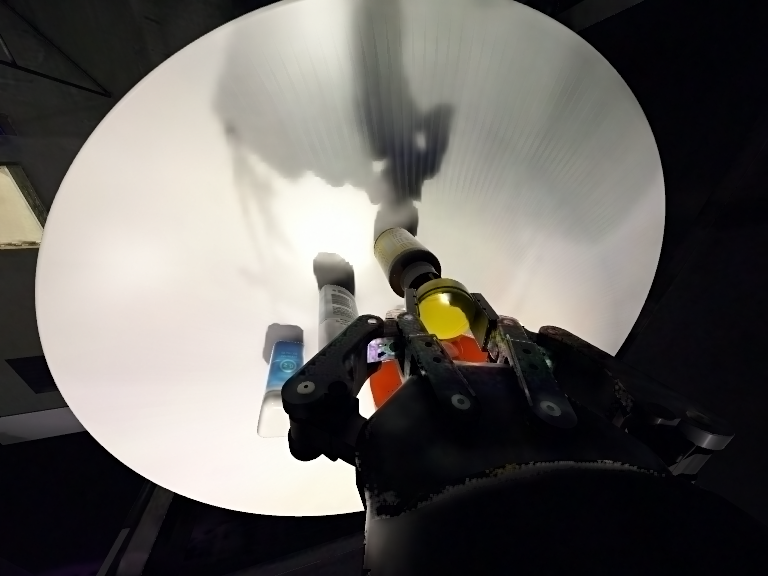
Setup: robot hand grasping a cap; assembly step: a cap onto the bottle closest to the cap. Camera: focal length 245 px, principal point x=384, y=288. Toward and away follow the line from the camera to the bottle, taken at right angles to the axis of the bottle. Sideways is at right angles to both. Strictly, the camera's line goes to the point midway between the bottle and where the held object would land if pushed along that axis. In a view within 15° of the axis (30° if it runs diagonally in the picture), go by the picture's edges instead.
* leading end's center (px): x=440, y=303
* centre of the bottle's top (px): x=426, y=289
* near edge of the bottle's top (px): x=416, y=276
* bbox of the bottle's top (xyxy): [407, 271, 443, 305]
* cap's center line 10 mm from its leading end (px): x=443, y=312
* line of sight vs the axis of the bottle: 37 degrees
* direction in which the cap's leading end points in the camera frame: [0.04, -0.51, 0.86]
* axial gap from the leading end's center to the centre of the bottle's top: 34.2 mm
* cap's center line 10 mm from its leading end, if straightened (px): x=447, y=311
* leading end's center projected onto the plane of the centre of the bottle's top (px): x=423, y=281
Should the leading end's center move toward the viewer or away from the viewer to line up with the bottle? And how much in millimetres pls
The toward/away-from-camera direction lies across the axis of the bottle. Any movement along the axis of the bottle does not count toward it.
8.1 mm away
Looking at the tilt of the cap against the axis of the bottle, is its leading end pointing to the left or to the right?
right
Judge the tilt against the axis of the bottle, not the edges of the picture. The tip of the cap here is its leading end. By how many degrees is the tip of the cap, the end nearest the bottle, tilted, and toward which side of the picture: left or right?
13° to the right
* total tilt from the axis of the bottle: 15 degrees
